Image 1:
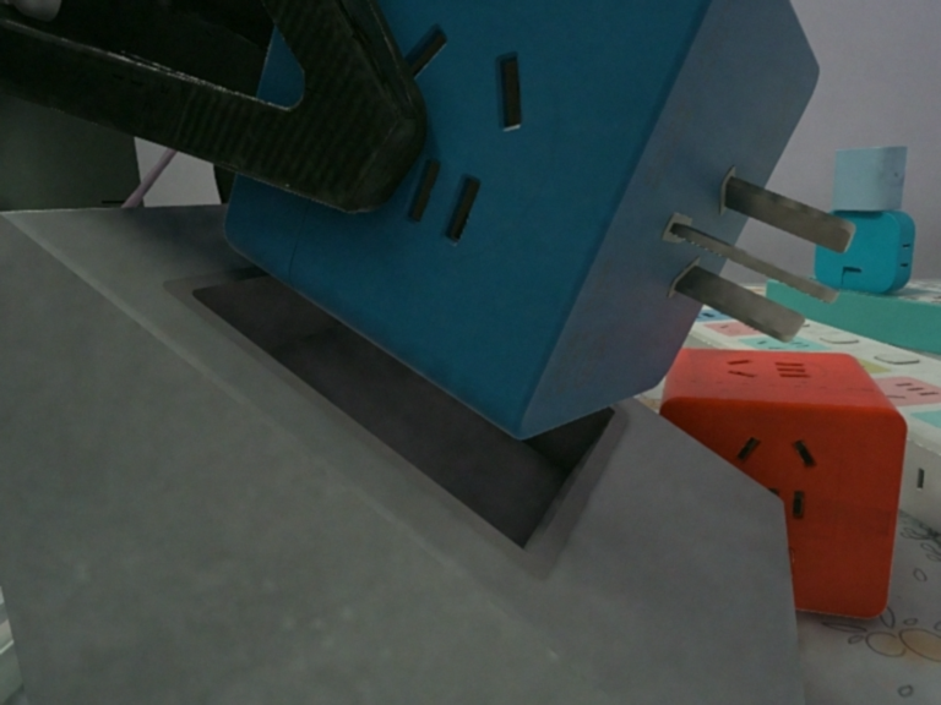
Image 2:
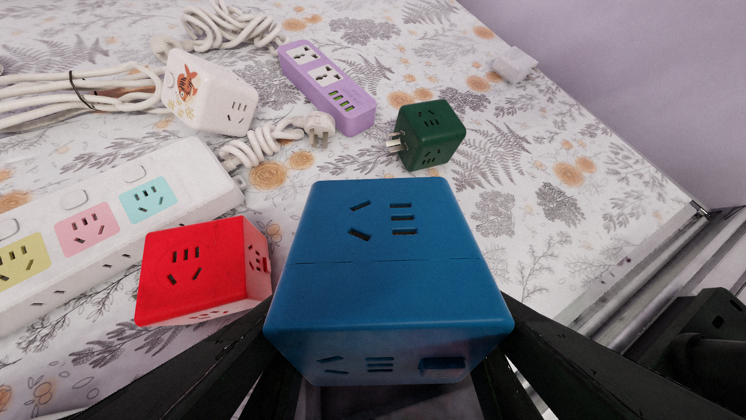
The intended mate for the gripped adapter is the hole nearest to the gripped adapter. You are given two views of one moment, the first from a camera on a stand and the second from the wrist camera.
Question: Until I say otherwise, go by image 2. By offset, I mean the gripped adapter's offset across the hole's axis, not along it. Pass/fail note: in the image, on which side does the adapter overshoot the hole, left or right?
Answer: Right

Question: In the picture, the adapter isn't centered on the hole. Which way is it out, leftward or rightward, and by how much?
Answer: Rightward, 3.5 mm

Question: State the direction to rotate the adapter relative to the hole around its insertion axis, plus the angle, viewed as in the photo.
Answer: counterclockwise, 13°

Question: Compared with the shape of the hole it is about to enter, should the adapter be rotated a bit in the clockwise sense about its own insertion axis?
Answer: No

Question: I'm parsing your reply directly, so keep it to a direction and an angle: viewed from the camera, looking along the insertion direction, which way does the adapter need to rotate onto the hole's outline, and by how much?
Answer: counterclockwise 13°

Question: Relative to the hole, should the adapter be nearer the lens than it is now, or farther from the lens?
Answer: Nearer

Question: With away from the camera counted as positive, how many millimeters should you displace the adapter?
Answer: -1.2 mm

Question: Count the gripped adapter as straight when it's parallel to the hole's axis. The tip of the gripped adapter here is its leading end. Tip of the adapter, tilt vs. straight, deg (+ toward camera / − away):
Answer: -9°
